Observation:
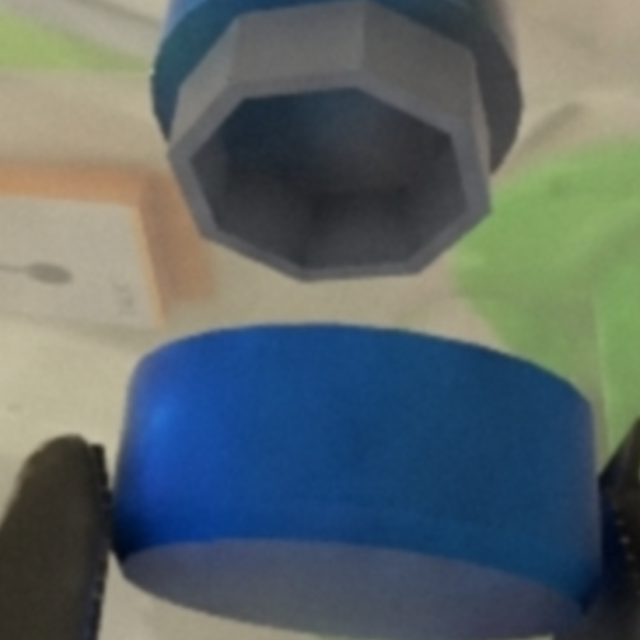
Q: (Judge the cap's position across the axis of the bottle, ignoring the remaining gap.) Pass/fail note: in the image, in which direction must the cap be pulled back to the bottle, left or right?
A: Left
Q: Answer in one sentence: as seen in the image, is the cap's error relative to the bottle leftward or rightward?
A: Its error is rightward.
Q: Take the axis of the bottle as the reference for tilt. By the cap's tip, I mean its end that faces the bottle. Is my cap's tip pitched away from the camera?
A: No.
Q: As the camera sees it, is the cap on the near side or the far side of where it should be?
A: the far side
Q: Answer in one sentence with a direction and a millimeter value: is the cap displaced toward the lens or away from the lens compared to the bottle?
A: It is displaced 2.4 mm away from the lens.
